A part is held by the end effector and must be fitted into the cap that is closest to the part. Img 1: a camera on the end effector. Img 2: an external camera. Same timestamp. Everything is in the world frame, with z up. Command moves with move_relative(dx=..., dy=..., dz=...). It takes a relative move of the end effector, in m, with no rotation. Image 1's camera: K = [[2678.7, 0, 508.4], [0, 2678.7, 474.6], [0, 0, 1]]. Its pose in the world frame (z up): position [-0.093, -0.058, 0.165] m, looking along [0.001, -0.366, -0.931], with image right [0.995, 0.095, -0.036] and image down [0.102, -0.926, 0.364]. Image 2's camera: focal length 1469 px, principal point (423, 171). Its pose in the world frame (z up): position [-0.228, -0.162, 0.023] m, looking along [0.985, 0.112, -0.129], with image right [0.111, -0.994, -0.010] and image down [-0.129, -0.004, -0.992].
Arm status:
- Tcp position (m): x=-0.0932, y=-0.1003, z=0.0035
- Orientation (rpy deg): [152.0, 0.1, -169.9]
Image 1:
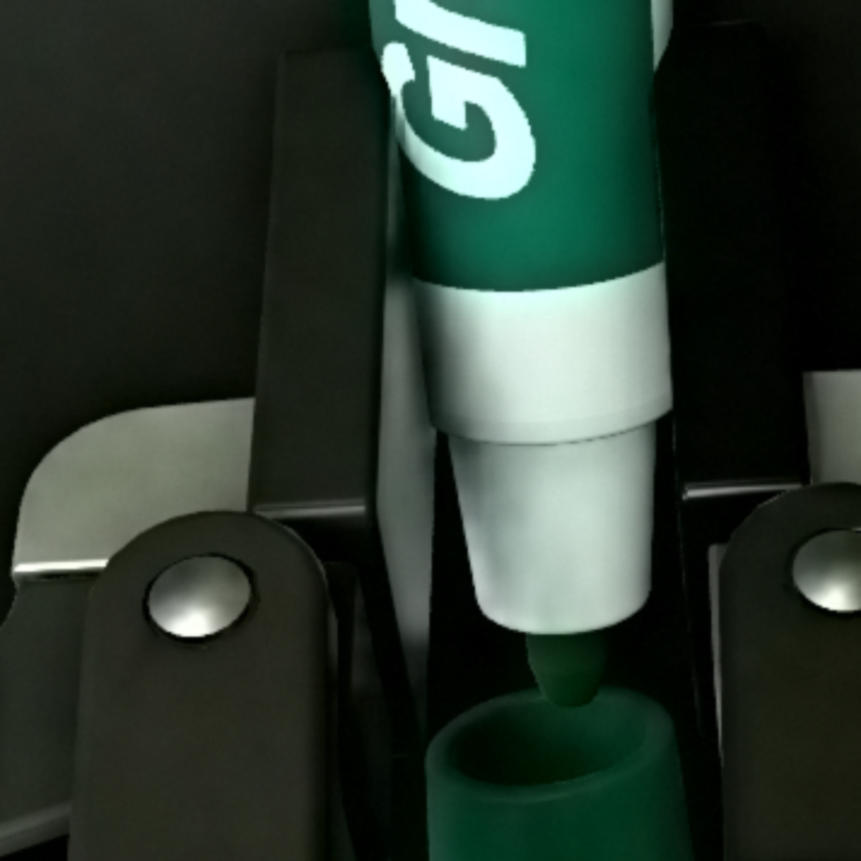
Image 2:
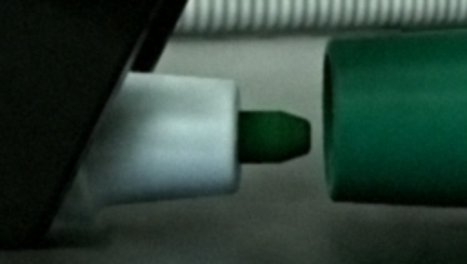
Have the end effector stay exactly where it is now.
move_relative(dx=0.0000, dy=0.0000, dz=0.0000)
